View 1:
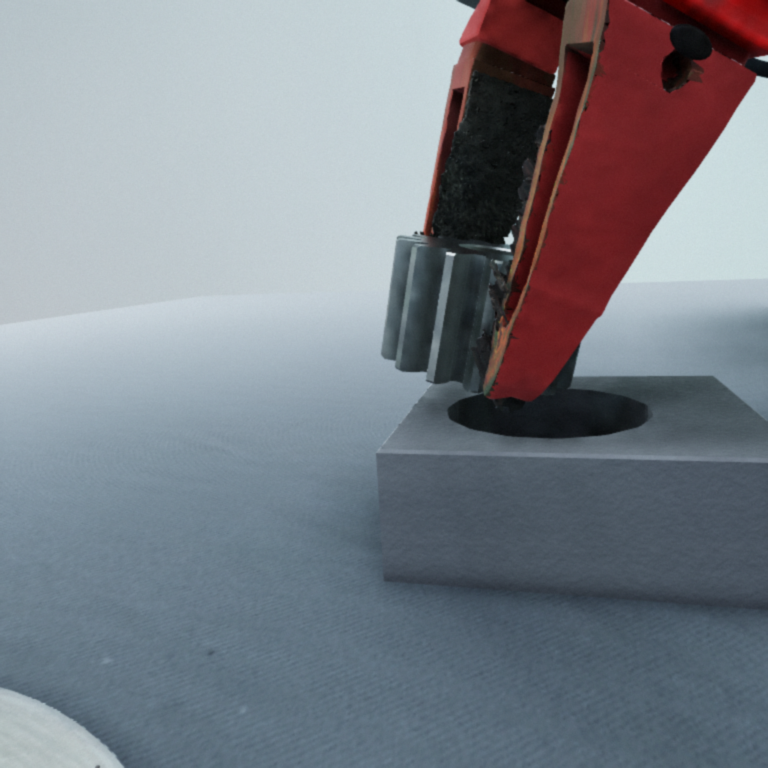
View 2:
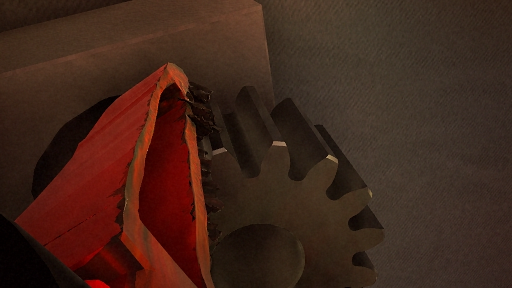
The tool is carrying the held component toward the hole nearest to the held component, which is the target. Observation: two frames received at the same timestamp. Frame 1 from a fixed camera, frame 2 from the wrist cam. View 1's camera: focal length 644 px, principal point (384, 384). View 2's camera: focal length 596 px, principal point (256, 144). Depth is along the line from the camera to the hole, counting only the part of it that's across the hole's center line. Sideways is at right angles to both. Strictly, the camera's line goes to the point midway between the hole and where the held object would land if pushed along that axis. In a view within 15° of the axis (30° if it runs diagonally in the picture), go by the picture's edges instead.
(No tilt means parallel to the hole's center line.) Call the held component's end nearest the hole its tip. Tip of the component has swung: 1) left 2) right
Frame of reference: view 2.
2
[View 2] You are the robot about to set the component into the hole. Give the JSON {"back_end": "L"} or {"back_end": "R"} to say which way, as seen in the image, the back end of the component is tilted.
{"back_end": "L"}
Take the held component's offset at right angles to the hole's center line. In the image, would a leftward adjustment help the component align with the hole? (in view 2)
Yes
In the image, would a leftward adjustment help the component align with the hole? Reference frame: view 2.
Yes
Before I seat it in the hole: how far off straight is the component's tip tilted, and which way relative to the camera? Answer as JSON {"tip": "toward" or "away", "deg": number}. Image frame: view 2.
{"tip": "away", "deg": 6}
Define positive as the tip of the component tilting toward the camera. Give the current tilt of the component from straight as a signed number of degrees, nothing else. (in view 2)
-6
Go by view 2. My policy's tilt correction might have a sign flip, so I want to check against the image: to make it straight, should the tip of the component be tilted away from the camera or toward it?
The tip should be tilted toward the camera.
